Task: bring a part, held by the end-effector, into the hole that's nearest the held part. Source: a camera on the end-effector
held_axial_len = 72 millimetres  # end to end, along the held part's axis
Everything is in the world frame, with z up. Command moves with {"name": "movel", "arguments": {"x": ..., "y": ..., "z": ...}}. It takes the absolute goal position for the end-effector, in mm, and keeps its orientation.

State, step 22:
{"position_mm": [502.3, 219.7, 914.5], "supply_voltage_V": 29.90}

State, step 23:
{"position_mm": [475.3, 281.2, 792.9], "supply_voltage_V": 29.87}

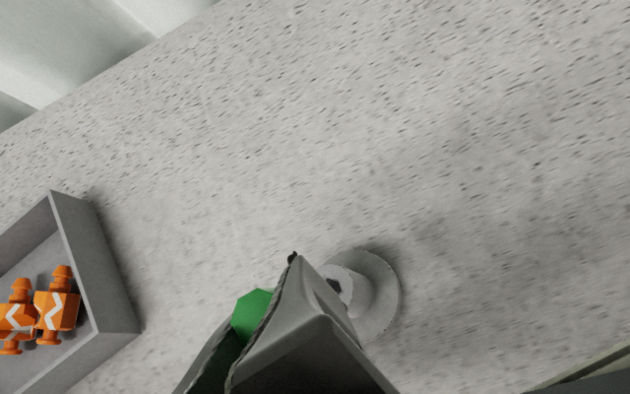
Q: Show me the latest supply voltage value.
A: 29.87 V
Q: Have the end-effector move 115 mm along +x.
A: {"name": "movel", "arguments": {"x": 590.3, "y": 281.2, "z": 792.9}}
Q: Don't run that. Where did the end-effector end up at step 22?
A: [502.3, 219.7, 914.5]
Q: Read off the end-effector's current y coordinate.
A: 281.2 mm
